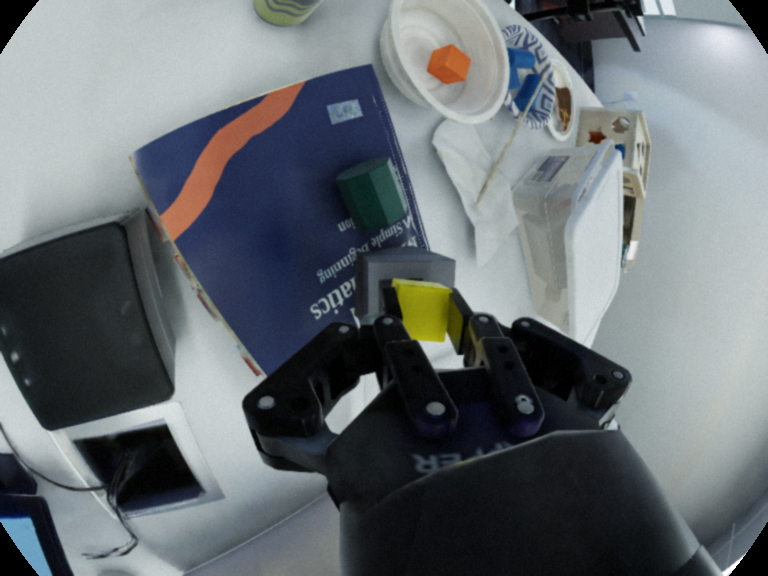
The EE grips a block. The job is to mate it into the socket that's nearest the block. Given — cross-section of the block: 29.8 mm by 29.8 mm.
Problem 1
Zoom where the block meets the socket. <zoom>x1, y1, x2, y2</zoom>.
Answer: <zoom>370, 240, 470, 340</zoom>
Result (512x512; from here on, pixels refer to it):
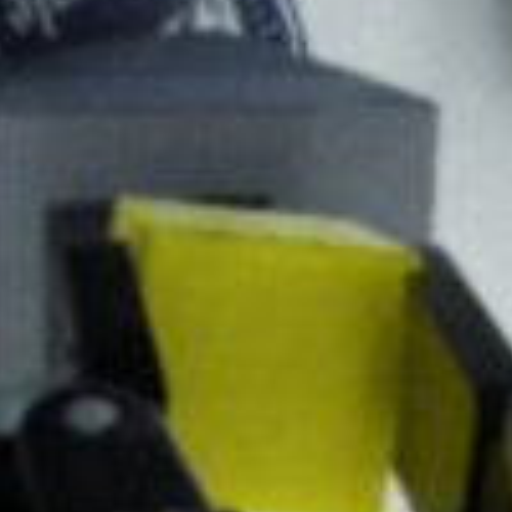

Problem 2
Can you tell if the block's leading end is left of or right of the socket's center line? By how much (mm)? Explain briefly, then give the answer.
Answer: Leading end at [220, 328], socket at [158, 312]
Gap along the axis ≈ 19.0 mm
Pushed straight in, it lands at [184, 288]
Its miss has a component of 26.1 px right
Scale that way ≈ 7.31 px/mm
Offset = 26.1 / 7.31 = 3.6 mm
Answer: Right, 3.6 mm

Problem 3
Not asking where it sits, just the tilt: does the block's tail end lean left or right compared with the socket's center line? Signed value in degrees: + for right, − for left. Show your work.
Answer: Leading end at [220, 328]
20 mm back along its center line: [252, 361]
If it were straight, that would be at [266, 379]
The difference has a component of 14.7 px left
At about 8.73 px/mm, that's 14.7 / 8.73 = 1.7 mm
Its tail end leans asin(1.7 / 20) = 5° that way, so its leading end points right
Answer: -5

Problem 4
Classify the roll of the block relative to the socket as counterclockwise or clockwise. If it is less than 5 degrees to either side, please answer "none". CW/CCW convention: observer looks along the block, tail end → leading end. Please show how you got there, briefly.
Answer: Across its leading end, its midline runs from [205, 445] to [236, 207]
Matched to the socket, that would run from [219, 446] to [221, 206]
So it's rolled about 7° clockwise
Answer: Clockwise

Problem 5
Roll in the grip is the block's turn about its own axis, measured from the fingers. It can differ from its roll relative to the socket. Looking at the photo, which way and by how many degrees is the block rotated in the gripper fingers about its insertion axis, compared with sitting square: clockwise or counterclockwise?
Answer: clockwise, 7°

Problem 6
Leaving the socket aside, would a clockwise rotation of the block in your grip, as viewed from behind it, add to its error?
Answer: Yes

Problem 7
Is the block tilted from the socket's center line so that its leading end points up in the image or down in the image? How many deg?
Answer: Down, 6 degrees

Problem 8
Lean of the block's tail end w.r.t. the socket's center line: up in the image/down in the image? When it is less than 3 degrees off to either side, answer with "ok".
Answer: Up

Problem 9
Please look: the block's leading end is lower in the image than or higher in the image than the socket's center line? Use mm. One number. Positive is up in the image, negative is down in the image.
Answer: 3.2

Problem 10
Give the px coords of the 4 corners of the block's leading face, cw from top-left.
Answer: [114, 194], [354, 220], [321, 455], [86, 435]

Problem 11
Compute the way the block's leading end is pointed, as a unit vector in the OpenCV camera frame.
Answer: [-0.08, -0.13, 0.99]
